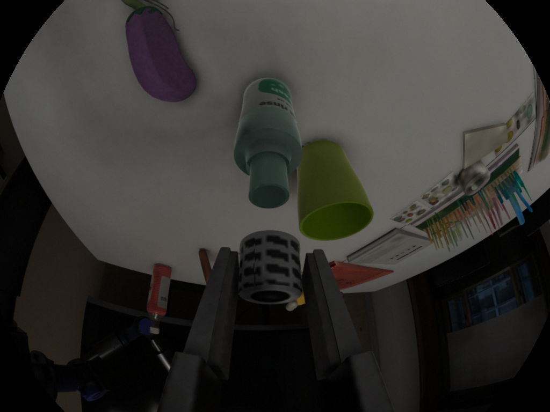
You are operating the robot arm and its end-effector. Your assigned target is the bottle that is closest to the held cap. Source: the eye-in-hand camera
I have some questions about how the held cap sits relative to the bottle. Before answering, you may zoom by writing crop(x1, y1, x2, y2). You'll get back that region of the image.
crop(160, 130, 370, 340)
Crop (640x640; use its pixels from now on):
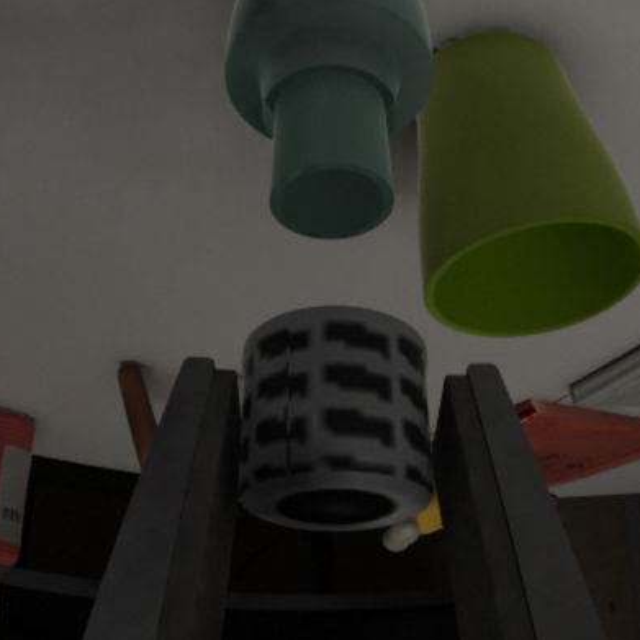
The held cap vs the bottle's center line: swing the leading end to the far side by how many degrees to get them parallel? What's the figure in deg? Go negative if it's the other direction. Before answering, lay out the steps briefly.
If it were straight, the held cap would be seen about 67° from end-on
It's seen about 58° from end-on
Its tail end leans 67 - 58 = 9° to the near side, so its leading end points to the far side
Answer: -9
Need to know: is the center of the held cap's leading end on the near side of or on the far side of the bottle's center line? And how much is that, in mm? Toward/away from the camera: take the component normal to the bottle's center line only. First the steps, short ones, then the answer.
Leading end at (334, 359), bottle at (331, 204)
Gap along the axis ≈ 24.0 mm
Pushed straight on, it lands at (332, 228)
Its miss has a component of 24.7 px to the far side
Scale that way ≈ 3.62 px/mm
Offset = 24.7 / 3.62 = 6.8 mm
Answer: 6.8 mm to the far side
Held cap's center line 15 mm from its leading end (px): (335, 452)
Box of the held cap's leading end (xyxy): [243, 305, 426, 402]
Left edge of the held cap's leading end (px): (243, 359)
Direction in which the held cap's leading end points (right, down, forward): [-0.02, -0.72, 0.69]
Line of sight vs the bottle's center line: 52°
